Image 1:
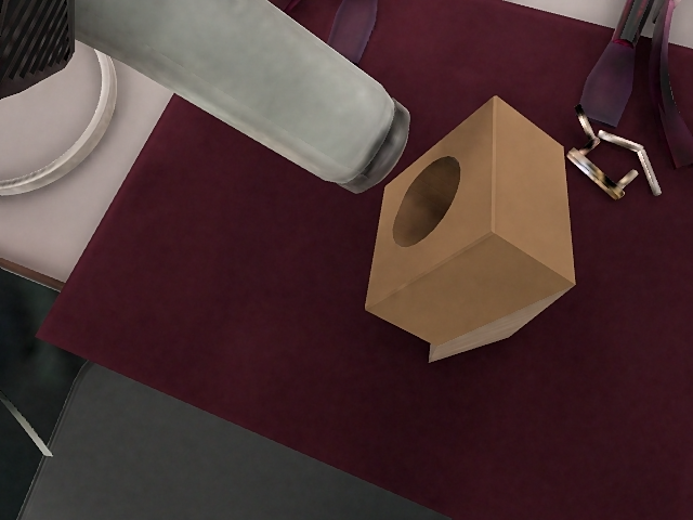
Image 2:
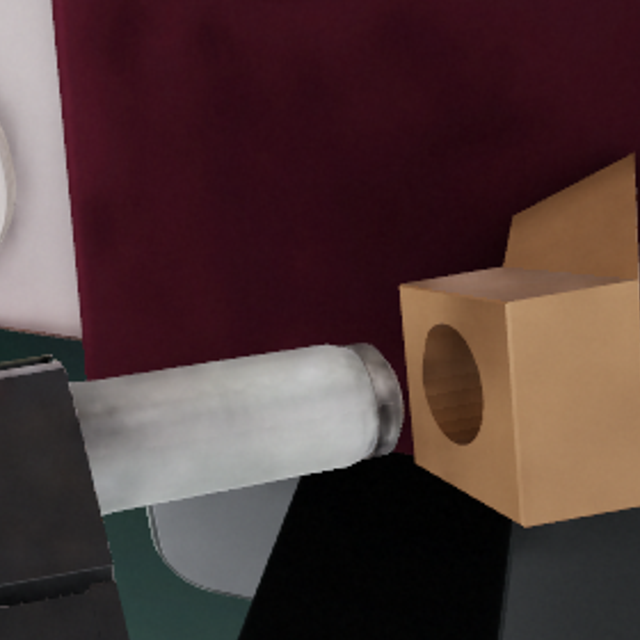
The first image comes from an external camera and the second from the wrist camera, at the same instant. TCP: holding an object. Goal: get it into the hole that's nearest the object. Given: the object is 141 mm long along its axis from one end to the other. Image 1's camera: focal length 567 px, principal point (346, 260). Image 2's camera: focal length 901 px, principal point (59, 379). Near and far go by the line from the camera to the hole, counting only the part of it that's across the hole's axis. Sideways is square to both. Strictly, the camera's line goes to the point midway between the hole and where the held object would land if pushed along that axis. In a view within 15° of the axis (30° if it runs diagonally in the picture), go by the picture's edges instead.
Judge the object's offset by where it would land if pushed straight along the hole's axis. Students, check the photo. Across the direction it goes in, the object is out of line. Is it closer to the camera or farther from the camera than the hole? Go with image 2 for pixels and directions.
Closer
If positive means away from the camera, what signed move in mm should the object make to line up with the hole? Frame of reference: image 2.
+4.8 mm
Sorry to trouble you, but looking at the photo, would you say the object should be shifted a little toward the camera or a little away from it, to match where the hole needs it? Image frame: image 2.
away
